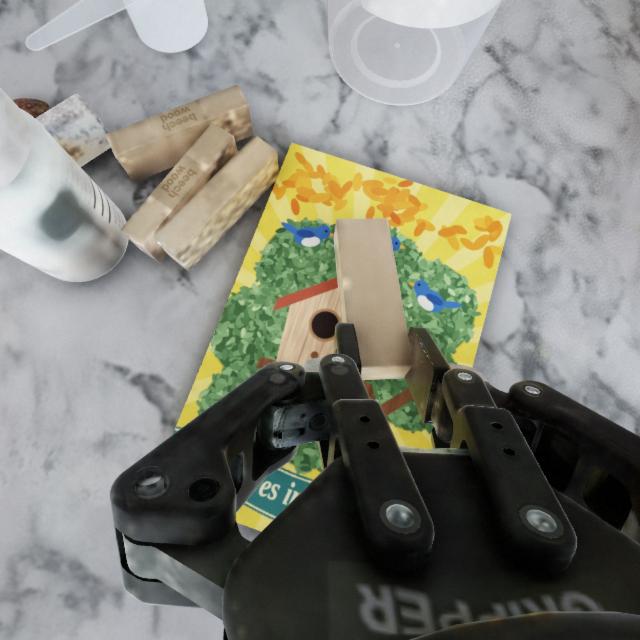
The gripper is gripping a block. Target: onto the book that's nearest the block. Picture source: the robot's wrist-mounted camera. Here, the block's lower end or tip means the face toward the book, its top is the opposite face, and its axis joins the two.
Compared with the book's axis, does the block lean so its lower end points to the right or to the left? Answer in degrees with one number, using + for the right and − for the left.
-2
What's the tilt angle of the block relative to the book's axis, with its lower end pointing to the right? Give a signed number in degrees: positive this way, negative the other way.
-2
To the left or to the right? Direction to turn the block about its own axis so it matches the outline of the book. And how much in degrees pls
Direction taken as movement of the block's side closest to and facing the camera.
22° left
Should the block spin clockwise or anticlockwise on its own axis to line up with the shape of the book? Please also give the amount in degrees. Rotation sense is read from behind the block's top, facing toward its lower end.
22° clockwise
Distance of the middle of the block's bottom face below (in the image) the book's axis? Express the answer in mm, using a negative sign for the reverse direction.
-14
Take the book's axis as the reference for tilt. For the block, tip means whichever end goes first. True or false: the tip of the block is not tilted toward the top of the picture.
True
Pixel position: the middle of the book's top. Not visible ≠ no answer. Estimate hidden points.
x=346, y=340
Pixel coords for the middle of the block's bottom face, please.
x=365, y=303
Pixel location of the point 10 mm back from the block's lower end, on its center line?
x=369, y=291
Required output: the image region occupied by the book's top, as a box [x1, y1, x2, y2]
[148, 141, 512, 588]
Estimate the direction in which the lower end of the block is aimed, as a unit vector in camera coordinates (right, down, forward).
[-0.07, 0.46, 0.89]
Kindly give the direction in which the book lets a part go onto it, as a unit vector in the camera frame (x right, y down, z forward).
[-0.03, 0.21, 0.98]
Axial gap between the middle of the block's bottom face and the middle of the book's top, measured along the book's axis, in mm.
Unclear when looking along the axis: roughly 16 to 38 mm. A side view would help.
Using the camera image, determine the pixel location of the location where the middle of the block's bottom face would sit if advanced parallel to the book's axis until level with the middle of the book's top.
x=359, y=314
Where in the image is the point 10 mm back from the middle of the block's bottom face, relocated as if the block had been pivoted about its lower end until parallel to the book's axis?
x=368, y=297
